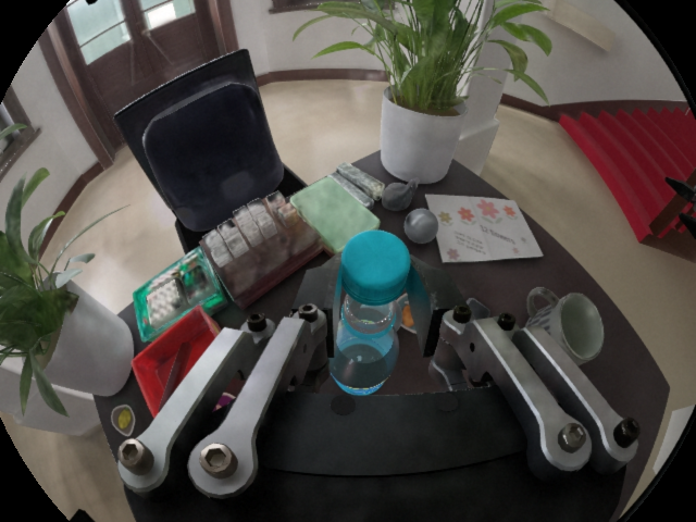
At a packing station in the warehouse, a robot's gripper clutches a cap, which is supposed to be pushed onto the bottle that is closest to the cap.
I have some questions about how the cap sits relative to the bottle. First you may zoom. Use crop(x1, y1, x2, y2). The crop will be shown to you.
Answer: crop(290, 220, 420, 350)
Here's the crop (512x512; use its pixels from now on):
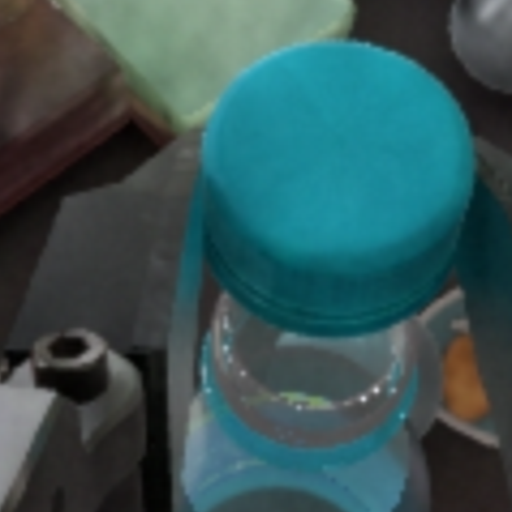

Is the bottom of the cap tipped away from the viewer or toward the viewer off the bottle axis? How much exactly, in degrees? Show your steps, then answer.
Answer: If it were straight, the cap would be seen about 29° from end-on
It's seen about 27° from end-on
Its upper end leans 29 - 27 = 2° toward the viewer, so its bottom points away from the viewer
=> Away, 2°

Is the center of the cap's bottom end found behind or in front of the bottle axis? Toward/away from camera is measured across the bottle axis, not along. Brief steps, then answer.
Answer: Bottom at x=330, y=217, bottle at x=317, y=323
Gap along the axis ≈ 7.4 mm
Pushed straight on, it lands at x=325, y=244
Its miss has a component of 79.7 px away from the viewer
Scale that way ≈ 7.21 px/mm
Offset = 79.7 / 7.21 = 11.1 mm
=> Behind
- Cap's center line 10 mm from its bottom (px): x=336, y=177
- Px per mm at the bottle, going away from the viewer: 7.5
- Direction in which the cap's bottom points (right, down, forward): [0.02, 0.50, 0.86]
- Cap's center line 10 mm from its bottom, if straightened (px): x=336, y=175
